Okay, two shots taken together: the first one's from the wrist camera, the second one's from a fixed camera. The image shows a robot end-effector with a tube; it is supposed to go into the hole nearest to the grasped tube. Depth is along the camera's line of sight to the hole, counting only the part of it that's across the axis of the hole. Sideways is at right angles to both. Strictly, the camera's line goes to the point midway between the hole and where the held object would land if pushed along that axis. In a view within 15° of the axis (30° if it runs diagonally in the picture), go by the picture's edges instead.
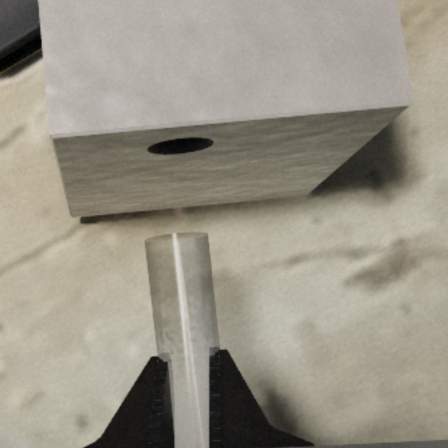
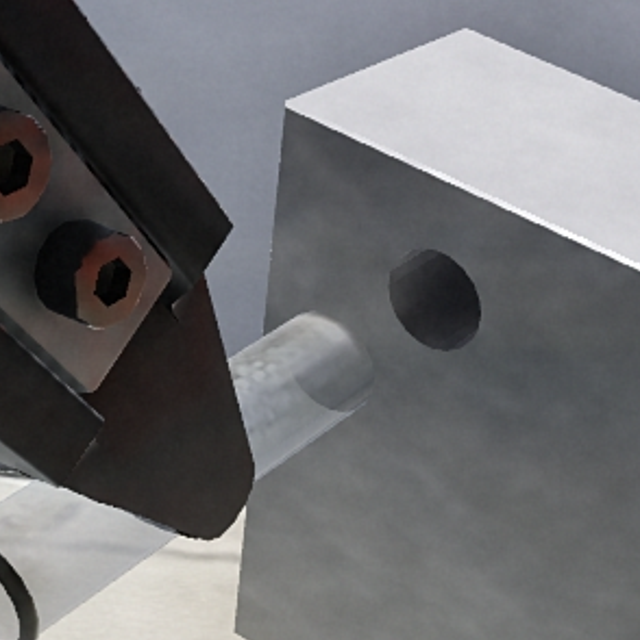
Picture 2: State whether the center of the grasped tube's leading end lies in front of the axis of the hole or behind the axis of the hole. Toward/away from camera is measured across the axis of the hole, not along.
behind
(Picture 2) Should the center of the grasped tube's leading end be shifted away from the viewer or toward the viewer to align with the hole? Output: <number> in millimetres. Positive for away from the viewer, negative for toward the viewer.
-2.9
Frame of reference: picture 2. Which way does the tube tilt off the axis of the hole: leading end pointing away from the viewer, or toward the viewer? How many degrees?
0 degrees
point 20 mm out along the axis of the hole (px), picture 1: x=193, y=263
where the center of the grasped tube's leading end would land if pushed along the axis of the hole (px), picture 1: x=166, y=150
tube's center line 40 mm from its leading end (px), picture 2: x=15, y=570
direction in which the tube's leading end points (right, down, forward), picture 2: [0.47, -0.47, 0.75]
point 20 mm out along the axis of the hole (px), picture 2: x=319, y=377
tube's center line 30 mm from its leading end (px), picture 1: x=196, y=421
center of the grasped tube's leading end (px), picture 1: x=175, y=237
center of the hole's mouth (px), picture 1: x=180, y=146
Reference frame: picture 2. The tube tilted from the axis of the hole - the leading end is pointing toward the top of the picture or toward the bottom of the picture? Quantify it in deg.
0 degrees
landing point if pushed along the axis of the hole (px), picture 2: x=413, y=306
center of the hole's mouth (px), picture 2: x=434, y=300
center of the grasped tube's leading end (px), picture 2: x=328, y=362
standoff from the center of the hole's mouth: 15.1 mm
